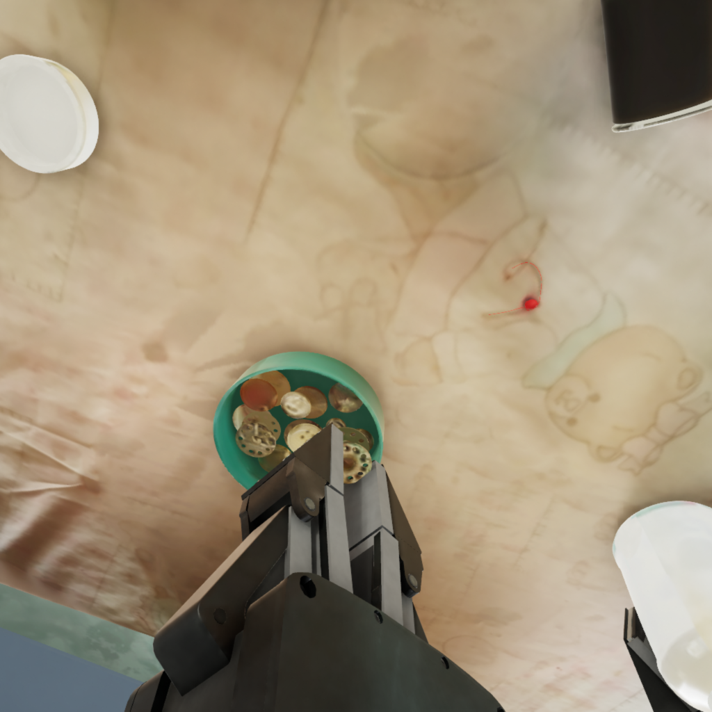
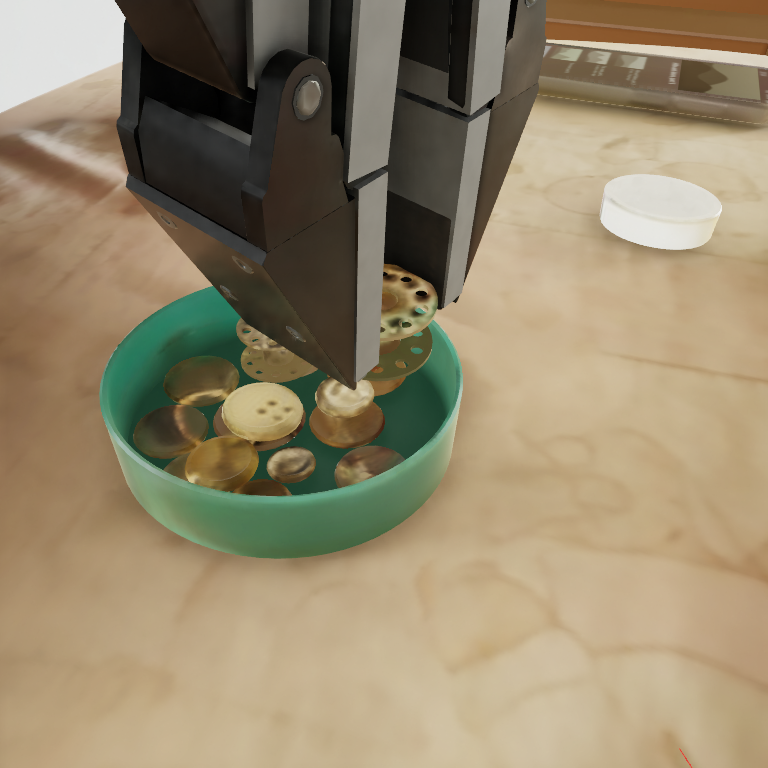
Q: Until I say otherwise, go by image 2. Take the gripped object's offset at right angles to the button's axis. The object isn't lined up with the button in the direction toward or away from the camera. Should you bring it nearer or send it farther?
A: Farther
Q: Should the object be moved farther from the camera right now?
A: Yes
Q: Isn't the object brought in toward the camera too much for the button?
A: Yes
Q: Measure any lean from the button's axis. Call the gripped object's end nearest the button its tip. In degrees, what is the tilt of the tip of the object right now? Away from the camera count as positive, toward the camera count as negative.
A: +8°
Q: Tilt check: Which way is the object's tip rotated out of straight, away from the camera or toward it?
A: The tip is rotated 8° away from the camera.
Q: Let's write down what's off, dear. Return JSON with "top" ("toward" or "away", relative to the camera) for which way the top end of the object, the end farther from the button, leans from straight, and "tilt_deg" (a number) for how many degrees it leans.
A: {"top": "toward", "tilt_deg": 8}
